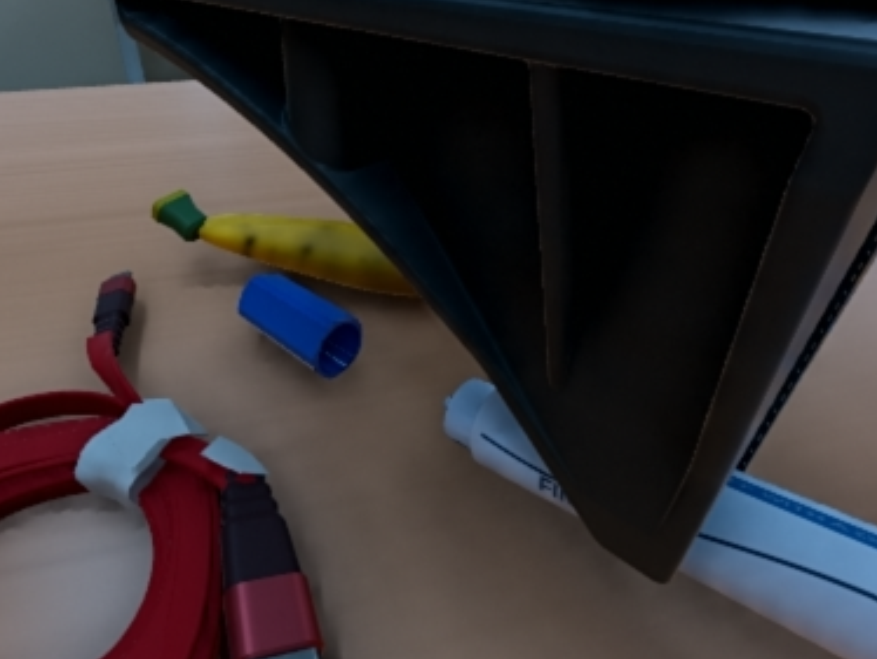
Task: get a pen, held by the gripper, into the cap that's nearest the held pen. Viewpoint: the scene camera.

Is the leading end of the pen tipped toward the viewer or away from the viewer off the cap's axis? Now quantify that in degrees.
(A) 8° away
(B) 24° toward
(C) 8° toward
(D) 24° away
A

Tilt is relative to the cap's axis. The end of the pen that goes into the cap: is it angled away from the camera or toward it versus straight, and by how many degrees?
Away from the camera, 8°

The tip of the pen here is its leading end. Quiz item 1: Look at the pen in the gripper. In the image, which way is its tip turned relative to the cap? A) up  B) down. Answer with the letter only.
B

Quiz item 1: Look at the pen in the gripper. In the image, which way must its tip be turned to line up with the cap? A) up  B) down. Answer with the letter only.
A

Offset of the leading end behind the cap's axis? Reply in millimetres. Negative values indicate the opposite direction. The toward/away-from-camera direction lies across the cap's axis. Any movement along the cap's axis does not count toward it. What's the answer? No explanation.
-1

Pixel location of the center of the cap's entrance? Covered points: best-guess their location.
[339, 348]

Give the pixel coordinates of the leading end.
[446, 400]

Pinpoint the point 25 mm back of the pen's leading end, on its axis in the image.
[548, 448]

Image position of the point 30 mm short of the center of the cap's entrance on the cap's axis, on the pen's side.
[433, 409]

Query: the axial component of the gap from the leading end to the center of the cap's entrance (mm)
32

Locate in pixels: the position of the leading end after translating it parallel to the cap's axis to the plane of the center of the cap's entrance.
[344, 337]

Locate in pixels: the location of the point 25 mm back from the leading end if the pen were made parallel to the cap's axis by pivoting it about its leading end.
[547, 463]
